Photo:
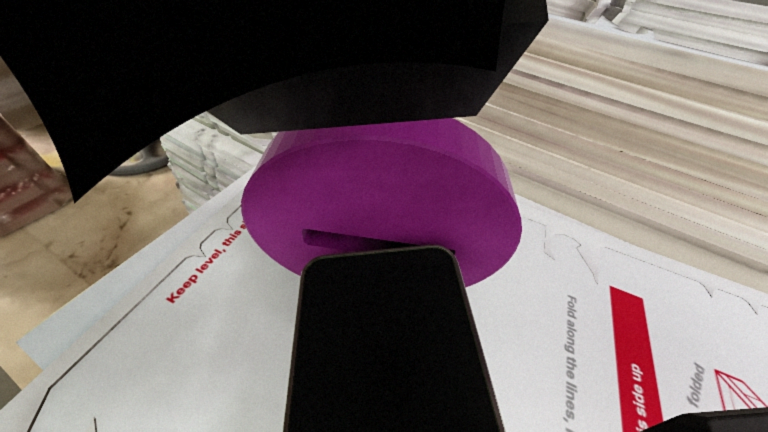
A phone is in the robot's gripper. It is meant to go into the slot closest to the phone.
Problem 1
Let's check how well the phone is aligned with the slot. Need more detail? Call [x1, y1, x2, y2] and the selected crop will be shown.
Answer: [220, 122, 530, 432]
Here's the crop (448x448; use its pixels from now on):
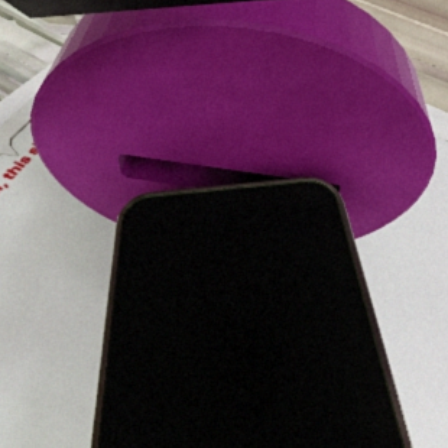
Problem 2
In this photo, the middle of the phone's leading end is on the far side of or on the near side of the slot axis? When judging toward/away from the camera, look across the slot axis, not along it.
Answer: Near side
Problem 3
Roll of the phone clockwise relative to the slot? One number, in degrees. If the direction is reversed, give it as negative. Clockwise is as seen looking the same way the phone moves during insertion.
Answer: -10
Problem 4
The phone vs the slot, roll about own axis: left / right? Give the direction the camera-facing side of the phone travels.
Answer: Left
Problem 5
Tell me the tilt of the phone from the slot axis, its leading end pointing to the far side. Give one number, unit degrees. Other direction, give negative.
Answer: +1
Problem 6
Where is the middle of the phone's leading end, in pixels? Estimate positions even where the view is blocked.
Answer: (228, 189)
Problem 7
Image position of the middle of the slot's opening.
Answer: (229, 181)
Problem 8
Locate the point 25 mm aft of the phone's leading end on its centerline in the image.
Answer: (233, 253)
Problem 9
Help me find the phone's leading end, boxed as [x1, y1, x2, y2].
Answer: [135, 173, 319, 204]
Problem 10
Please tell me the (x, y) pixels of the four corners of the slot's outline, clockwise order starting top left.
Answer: (117, 153), (342, 185), (329, 206), (121, 177)
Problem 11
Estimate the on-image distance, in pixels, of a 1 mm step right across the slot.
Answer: 2.5
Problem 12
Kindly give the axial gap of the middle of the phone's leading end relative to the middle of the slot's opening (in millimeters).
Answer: 6
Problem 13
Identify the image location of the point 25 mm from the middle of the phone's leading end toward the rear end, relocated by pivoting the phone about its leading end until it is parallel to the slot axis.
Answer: (221, 253)
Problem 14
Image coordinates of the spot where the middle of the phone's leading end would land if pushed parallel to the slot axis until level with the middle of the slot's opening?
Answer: (230, 174)
